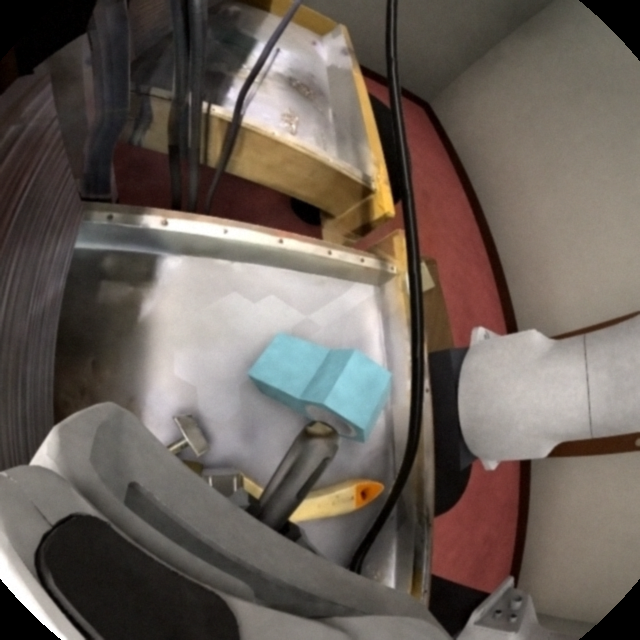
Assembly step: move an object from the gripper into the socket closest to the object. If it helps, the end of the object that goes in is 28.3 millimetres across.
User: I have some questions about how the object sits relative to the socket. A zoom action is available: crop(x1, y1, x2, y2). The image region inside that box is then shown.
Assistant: crop(220, 390, 390, 560)
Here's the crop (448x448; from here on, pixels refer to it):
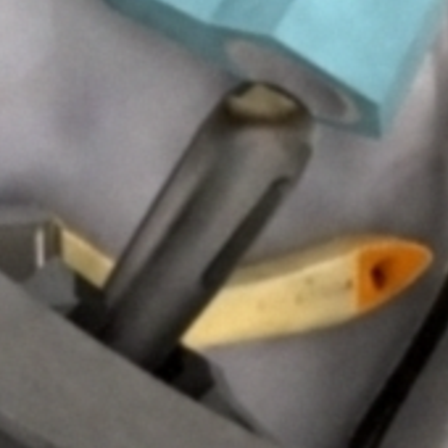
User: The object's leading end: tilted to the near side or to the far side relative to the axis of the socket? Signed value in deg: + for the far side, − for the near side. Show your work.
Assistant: If it were straight, the object would be seen about 76° from end-on
It's seen about 76° from end-on
Its back end leans 76 - 76 = 0°
Answer: 0
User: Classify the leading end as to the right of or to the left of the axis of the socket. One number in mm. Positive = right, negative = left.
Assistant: 0.4
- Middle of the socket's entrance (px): [290, 83]
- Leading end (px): [287, 92]
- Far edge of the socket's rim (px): [282, 96]
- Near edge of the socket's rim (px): [299, 67]
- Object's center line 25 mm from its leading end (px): [234, 175]
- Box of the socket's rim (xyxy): [234, 46, 349, 117]
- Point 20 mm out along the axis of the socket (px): [251, 148]
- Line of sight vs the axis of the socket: 75°
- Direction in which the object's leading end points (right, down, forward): [0.51, -0.69, 0.50]
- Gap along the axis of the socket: 3.9 mm
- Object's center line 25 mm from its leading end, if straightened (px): [236, 176]
